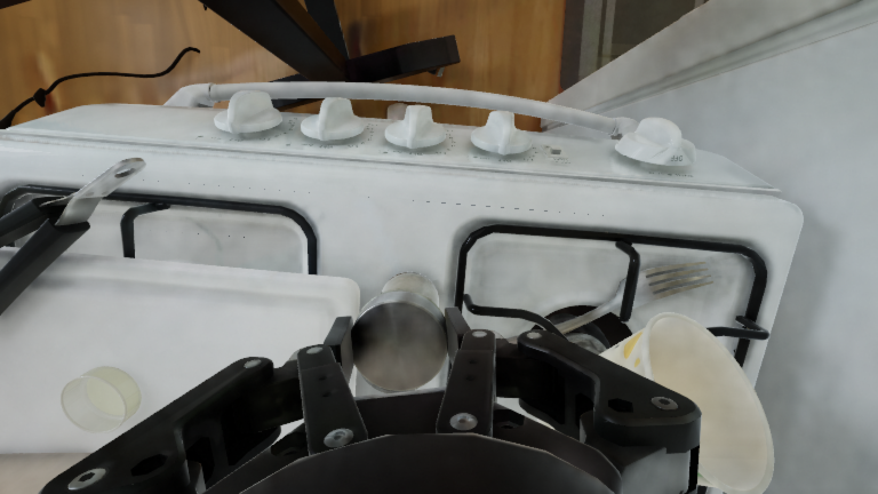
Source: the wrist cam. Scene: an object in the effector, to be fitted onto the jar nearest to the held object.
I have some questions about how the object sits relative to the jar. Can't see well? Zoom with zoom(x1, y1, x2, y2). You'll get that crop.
zoom(280, 220, 510, 450)
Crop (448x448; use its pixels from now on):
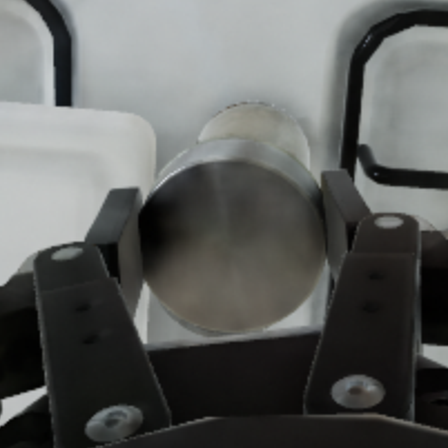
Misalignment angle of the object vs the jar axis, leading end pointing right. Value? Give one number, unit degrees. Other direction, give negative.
1
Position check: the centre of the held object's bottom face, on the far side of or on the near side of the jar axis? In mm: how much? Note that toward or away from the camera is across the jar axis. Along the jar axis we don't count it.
17 mm to the near side
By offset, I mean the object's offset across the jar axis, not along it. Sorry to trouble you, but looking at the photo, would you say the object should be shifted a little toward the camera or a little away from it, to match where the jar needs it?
away
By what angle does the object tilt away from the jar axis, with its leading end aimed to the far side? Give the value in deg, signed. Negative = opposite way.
0
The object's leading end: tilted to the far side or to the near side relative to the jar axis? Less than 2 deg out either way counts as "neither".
neither
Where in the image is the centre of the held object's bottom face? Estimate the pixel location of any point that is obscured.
(237, 221)
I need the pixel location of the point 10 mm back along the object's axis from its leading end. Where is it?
(232, 240)
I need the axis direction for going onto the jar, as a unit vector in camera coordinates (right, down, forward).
[0.01, -0.21, 0.98]
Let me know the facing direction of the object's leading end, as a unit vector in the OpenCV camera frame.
[0.02, -0.20, 0.98]
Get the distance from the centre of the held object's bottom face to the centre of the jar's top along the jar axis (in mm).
4
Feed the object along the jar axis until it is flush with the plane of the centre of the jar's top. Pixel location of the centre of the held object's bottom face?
(238, 214)
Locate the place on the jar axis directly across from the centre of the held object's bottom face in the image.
(222, 282)
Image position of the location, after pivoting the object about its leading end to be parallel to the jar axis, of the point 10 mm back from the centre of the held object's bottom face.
(232, 240)
